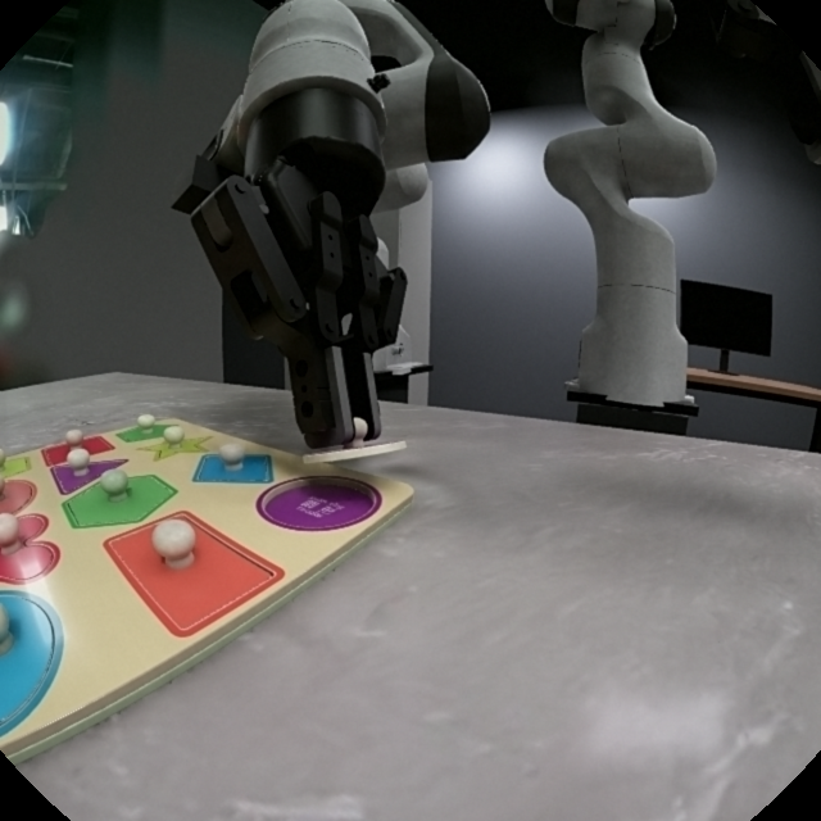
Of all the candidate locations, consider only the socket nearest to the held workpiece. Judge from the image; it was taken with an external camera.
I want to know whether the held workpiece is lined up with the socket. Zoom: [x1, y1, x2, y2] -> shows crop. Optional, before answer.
[180, 310, 500, 630]
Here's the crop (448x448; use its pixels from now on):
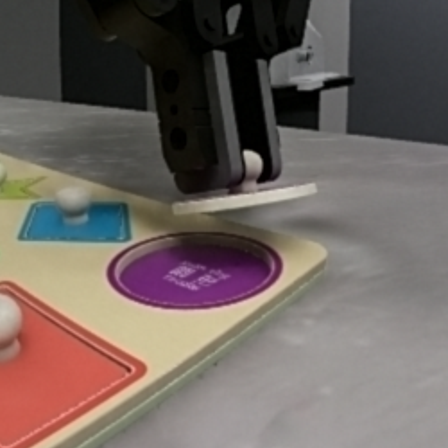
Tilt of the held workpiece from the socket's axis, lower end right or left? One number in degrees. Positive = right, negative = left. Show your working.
Lower end at (245, 203)
10 mm back along its center line: (240, 169)
If it were straight, that would be at (244, 170)
The difference has a component of 4.0 px left
At about 3.43 px/mm, that's 4.0 / 3.43 = 1.2 mm
Its rear end leans asin(1.2 / 10) = 7° that way, so its lower end points right
Answer: 7
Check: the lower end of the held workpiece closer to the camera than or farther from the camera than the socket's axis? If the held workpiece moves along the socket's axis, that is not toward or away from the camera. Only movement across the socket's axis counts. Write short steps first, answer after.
Lower end at (245, 203), socket at (194, 264)
Gap along the axis ≈ 13.0 mm
Pushed straight in, it lands at (246, 244)
Its miss has a component of 18.5 px farther from the camera
Scale that way ≈ 1.43 px/mm
Offset = 18.5 / 1.43 = 12.9 mm
Answer: Farther
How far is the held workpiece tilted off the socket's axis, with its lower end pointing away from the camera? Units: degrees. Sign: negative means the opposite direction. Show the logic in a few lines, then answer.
If it were straight, the held workpiece would be seen about 71° from end-on
It's seen about 88° from end-on
Its rear end leans 88 - 71 = 17° farther from the camera, so its lower end points closer to the camera
Answer: -17
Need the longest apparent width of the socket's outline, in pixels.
154 px
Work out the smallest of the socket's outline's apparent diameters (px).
68 px
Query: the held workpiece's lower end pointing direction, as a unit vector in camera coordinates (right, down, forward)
[0.15, 0.99, -0.06]
